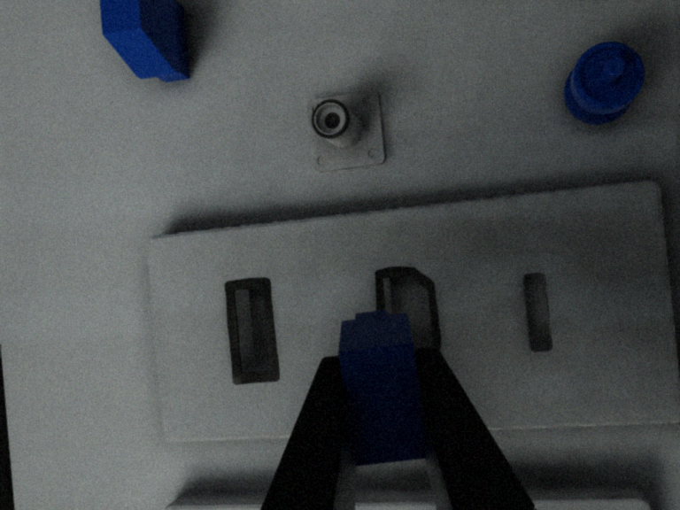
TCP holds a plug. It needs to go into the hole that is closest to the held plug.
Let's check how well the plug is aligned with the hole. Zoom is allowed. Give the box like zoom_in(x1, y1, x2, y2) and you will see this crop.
zoom_in(270, 190, 500, 420)
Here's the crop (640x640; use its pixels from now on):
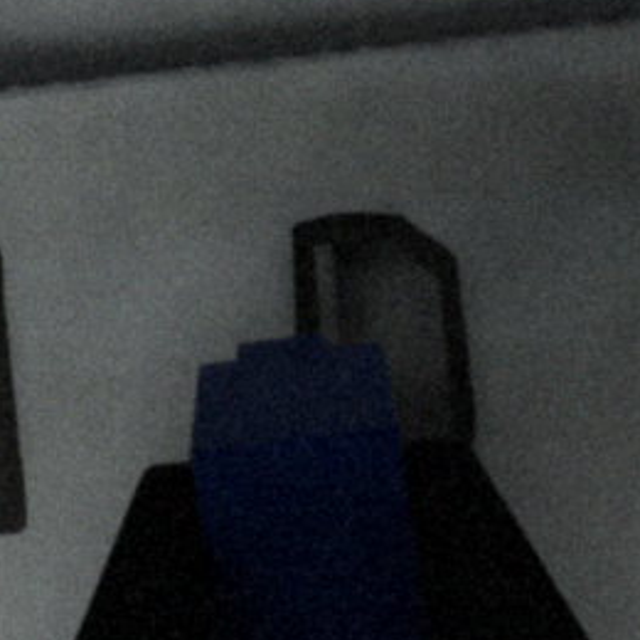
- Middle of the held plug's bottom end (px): [307, 443]
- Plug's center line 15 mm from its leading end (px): [312, 527]
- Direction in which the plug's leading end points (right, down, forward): [0.04, -0.23, 0.97]
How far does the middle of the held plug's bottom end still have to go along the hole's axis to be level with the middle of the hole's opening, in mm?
Hard to tell from nearly end-on: probably 8 to 24 mm. A look from the side would help.
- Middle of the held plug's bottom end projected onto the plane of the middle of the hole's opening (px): [334, 420]
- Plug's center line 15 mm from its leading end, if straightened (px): [270, 475]
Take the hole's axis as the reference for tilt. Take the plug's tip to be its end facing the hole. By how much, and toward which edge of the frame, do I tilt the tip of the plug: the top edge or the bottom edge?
13° toward the bottom edge
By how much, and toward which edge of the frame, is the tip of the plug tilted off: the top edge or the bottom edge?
13° toward the top edge
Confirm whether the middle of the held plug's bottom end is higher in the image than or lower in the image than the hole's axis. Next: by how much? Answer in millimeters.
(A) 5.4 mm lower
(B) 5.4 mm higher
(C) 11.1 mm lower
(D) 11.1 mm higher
A
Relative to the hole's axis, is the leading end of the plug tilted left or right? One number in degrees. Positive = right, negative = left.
-10
